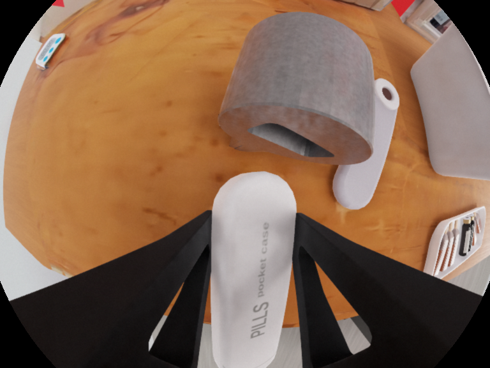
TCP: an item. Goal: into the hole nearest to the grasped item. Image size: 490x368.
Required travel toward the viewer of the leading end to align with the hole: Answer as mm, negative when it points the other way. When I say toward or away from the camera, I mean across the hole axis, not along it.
2.2
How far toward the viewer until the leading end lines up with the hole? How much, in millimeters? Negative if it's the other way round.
2.2
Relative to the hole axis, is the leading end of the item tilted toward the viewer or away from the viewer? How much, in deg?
1 deg away
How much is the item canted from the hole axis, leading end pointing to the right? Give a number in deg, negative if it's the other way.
-11
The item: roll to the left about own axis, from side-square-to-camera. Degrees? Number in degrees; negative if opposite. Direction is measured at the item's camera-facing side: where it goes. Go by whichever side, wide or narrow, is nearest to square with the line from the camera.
-33
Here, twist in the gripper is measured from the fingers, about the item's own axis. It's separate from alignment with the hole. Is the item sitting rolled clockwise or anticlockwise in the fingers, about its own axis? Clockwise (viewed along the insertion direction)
clockwise
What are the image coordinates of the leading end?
(258, 172)
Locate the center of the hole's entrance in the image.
(293, 143)
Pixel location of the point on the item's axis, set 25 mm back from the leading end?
(254, 231)
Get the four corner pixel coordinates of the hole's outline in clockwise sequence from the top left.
(243, 130), (273, 121), (338, 157), (305, 157)
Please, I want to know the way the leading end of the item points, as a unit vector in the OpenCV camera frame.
[0.05, -1.00, 0.05]
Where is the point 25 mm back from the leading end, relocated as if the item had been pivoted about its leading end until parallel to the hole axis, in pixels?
(243, 229)
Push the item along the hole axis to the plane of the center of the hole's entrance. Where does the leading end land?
(266, 138)
